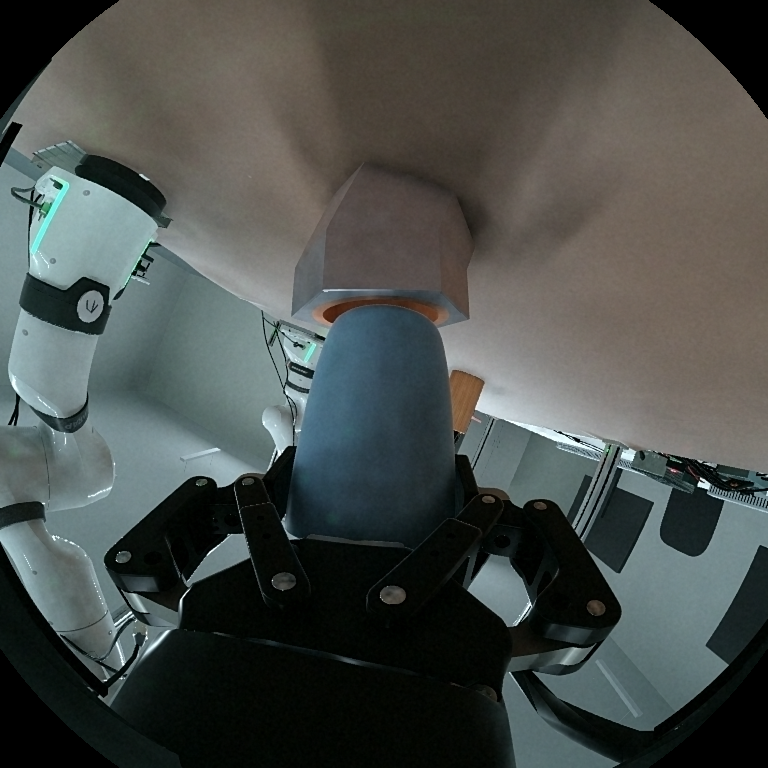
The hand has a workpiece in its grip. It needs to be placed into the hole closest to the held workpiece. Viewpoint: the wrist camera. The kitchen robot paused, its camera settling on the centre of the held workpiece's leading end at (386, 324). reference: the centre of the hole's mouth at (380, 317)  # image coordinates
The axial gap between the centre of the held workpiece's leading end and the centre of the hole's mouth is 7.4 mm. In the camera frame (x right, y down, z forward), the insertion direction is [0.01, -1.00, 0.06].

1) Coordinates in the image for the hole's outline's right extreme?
(437, 318)
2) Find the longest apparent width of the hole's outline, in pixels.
116 px
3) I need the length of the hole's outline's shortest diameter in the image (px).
31 px
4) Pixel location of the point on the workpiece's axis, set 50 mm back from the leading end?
(378, 418)
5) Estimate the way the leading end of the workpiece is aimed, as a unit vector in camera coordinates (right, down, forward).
[0.08, -0.96, 0.27]
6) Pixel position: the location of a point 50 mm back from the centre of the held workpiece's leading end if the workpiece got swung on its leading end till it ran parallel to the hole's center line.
(385, 420)
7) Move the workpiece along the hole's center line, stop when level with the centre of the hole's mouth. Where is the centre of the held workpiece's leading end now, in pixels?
(386, 311)
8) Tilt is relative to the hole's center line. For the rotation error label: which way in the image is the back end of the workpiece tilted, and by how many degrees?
Left, 4°
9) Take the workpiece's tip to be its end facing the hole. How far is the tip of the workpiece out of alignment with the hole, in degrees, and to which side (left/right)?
4 degrees, right
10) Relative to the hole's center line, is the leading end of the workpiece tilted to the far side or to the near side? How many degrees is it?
far side, 13 deg
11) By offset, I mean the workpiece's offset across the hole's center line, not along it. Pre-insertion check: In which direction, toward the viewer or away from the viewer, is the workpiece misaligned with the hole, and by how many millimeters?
Toward the viewer, 12.2 mm
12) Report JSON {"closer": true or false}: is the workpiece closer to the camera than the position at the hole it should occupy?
{"closer": true}
